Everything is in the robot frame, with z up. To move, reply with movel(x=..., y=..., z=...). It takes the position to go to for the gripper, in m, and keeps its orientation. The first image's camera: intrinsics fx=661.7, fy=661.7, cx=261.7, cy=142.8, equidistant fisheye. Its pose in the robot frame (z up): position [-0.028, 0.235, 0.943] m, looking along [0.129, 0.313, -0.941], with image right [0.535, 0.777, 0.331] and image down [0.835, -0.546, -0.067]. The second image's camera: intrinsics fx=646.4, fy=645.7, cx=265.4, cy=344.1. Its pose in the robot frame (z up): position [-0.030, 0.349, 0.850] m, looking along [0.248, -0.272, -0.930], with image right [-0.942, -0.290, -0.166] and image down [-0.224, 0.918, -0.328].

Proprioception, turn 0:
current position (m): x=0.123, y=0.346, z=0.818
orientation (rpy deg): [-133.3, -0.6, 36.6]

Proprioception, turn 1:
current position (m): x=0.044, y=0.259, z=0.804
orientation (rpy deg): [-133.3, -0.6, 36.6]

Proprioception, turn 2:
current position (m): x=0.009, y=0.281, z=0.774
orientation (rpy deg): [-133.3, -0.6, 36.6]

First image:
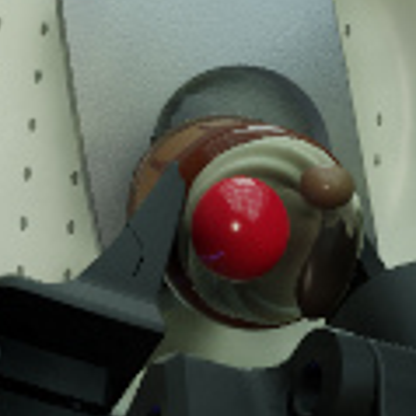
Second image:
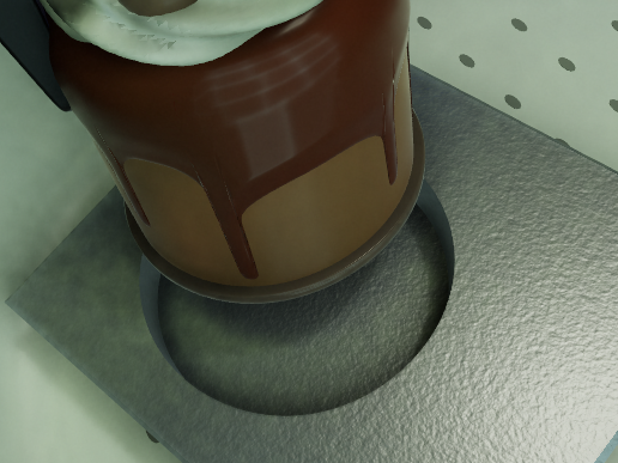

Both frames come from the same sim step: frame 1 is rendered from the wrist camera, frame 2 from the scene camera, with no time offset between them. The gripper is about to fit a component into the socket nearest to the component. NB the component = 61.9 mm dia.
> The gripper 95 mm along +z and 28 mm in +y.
movel(x=0.009, y=0.309, z=0.869)

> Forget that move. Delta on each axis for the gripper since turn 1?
x=-0.035, y=0.022, z=-0.030

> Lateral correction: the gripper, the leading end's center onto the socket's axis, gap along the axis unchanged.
movel(x=0.000, y=0.298, z=0.774)
